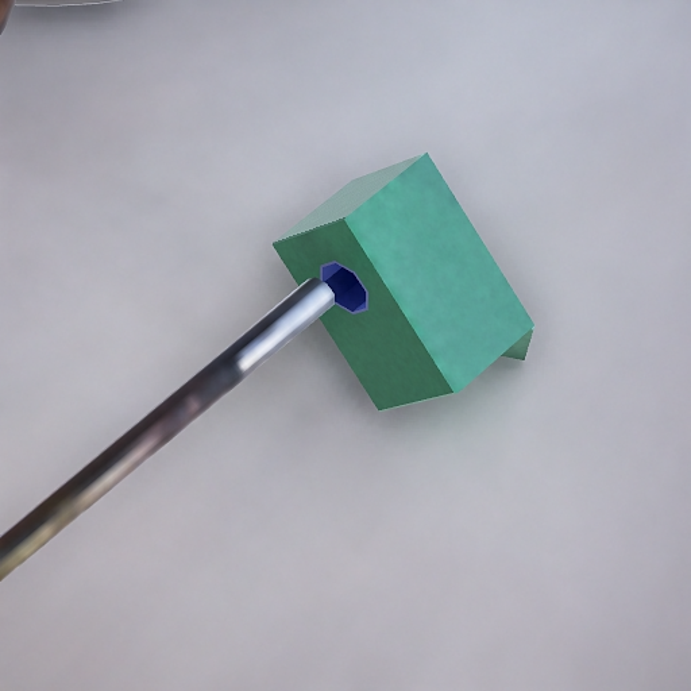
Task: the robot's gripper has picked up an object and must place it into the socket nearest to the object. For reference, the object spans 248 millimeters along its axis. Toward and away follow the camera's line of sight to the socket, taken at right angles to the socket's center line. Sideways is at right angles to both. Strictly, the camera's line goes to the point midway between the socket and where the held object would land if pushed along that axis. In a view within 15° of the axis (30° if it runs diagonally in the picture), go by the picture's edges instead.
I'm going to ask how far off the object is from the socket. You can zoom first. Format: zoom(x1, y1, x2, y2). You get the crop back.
zoom(250, 220, 420, 390)
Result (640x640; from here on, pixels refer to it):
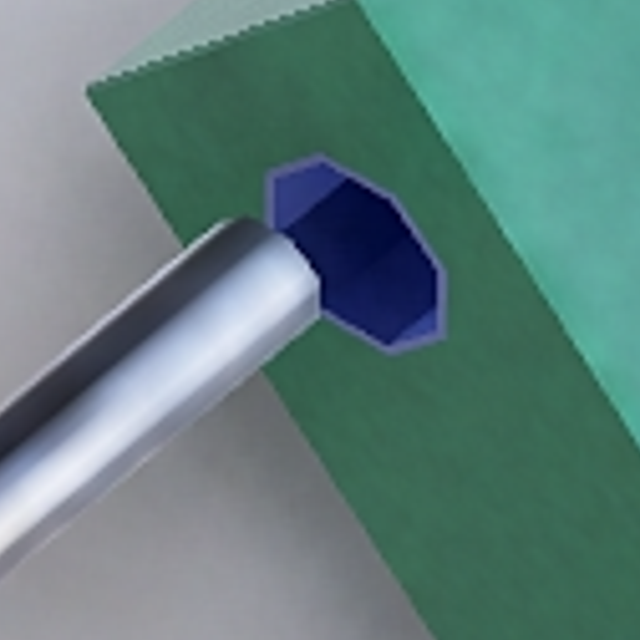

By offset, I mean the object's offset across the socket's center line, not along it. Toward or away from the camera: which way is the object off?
Toward the camera

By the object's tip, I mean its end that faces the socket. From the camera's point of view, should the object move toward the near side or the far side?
Toward the far side.

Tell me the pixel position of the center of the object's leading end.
(274, 265)

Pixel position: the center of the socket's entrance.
(355, 254)

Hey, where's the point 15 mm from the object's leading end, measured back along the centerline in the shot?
(99, 410)

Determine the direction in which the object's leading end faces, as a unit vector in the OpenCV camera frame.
[0.66, -0.56, 0.50]

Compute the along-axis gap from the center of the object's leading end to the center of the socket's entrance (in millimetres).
6.6

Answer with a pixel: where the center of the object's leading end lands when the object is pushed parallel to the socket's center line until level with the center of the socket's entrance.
(350, 203)

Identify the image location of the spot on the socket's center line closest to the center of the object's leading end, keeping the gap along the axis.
(280, 315)
